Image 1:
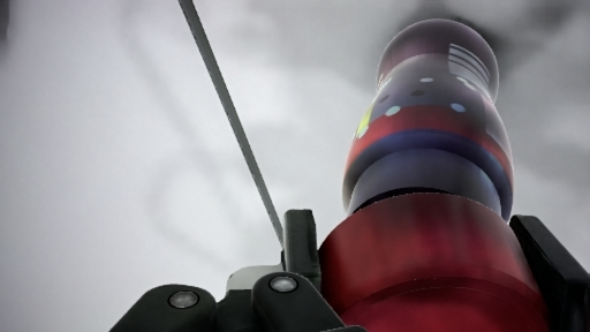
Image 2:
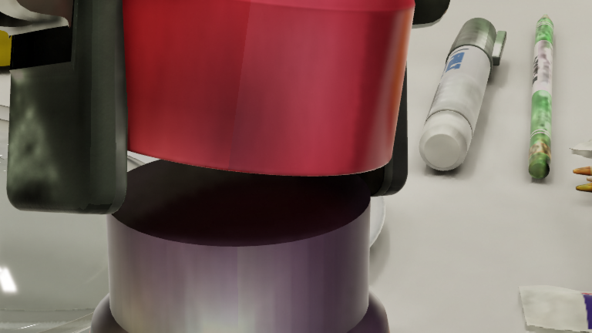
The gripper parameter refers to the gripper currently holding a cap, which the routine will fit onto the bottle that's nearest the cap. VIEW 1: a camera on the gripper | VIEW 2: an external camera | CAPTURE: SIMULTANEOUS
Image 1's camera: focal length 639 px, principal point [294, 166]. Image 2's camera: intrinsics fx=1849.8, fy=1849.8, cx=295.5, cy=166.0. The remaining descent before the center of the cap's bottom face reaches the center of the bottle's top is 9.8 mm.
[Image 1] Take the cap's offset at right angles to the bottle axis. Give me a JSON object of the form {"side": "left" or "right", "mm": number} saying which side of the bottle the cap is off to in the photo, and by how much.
{"side": "left", "mm": 0.7}
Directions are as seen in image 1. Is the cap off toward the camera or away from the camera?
toward the camera
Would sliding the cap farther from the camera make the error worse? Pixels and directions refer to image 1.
No
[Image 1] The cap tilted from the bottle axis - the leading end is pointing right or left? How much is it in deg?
Left, 11°
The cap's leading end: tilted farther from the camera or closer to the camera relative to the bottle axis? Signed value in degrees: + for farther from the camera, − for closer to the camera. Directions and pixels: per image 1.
+1
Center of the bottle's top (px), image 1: [419, 252]
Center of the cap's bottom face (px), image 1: [414, 275]
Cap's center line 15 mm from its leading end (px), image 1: [423, 320]
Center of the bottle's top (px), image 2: [237, 194]
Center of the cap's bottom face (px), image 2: [230, 135]
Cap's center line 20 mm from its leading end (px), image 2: [247, 8]
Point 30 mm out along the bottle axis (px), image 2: [235, 9]
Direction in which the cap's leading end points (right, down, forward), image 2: [-0.13, 0.97, 0.21]
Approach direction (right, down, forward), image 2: [0.00, 0.94, 0.35]
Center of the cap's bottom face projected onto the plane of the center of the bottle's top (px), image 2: [231, 194]
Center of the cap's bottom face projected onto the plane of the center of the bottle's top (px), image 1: [417, 250]
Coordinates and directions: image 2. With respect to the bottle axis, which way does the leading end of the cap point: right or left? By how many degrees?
Left, 8°
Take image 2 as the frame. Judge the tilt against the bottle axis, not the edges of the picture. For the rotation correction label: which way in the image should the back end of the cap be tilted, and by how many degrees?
Left, 8°
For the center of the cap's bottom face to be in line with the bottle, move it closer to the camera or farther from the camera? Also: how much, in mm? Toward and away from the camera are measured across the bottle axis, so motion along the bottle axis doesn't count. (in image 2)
Closer, 0.1 mm
